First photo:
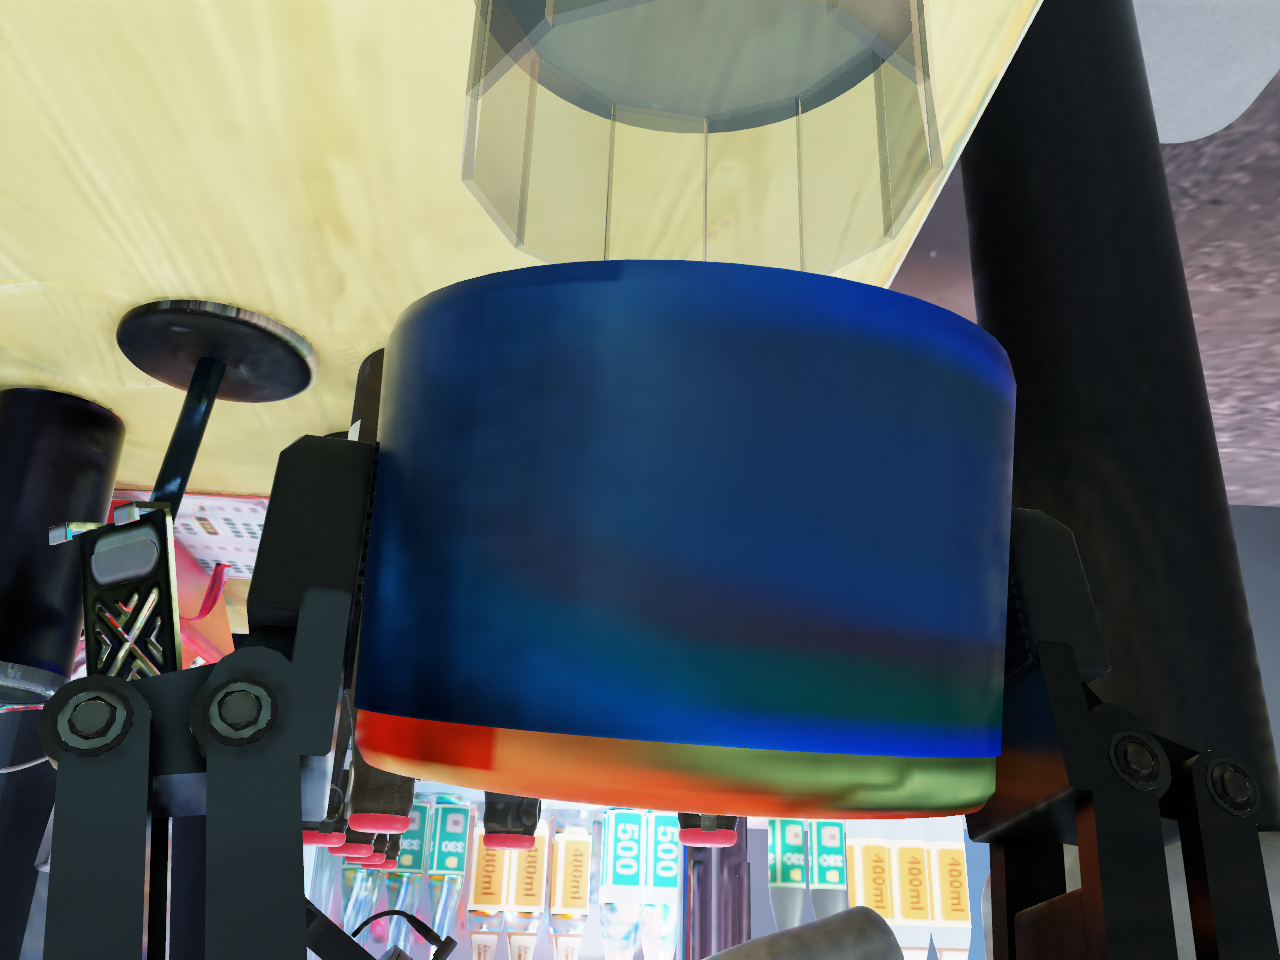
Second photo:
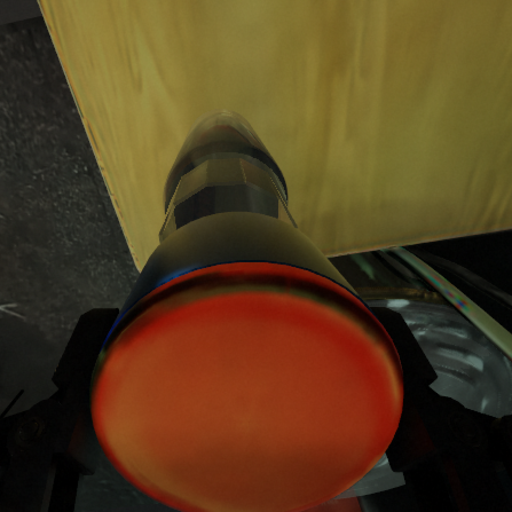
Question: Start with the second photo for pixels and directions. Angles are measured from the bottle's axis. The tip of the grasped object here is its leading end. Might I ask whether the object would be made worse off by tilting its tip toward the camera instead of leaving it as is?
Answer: No

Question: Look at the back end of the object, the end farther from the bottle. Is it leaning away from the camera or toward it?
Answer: Toward it

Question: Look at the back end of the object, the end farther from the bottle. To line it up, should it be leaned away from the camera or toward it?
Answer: Away

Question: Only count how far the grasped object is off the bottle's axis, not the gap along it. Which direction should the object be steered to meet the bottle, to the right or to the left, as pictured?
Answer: It should be steered to the left.

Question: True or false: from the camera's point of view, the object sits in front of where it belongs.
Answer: False
